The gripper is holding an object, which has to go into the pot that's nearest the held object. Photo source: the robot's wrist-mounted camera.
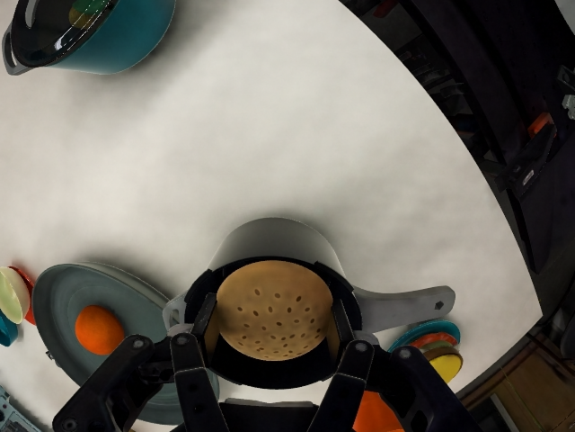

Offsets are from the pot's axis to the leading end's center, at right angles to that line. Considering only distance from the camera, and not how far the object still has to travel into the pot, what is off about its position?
It is too close to the camera

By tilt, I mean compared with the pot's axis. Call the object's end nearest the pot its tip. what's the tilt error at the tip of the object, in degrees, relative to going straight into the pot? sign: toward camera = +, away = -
+5°
